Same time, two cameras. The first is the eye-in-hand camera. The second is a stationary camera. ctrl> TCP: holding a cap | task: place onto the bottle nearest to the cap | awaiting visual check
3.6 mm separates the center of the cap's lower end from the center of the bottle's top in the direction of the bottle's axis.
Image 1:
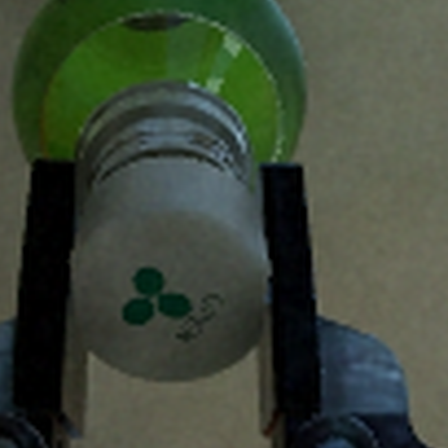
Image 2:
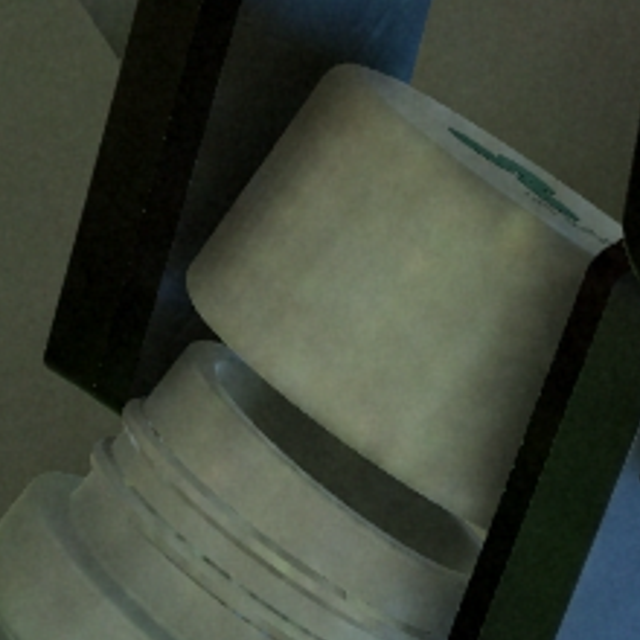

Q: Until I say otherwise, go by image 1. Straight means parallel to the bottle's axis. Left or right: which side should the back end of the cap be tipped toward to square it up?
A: Right
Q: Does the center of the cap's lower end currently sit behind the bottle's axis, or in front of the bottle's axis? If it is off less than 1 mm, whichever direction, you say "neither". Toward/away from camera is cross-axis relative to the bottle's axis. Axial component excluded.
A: behind
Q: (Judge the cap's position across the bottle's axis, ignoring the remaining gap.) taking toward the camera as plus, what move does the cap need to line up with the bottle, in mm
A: +2.3 mm
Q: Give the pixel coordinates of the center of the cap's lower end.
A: (171, 242)
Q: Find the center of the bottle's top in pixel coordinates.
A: (167, 219)
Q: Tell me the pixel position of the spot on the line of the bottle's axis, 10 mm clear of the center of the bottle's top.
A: (169, 250)
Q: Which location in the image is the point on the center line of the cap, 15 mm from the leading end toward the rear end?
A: (169, 294)
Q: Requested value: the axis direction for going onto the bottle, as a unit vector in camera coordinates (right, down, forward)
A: [-0.12, -0.44, 0.89]
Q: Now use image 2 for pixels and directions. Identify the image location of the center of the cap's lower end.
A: (378, 422)
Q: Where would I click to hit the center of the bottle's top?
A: (350, 464)
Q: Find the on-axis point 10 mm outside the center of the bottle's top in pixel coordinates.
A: (449, 339)
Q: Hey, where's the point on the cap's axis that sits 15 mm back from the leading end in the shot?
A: (518, 223)
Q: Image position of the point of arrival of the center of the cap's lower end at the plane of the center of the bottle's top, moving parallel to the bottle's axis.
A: (343, 467)
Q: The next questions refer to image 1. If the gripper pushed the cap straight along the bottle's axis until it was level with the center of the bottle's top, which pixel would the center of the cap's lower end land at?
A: (170, 231)
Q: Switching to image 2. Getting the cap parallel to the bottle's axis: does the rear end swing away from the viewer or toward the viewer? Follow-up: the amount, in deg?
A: toward, 1 deg
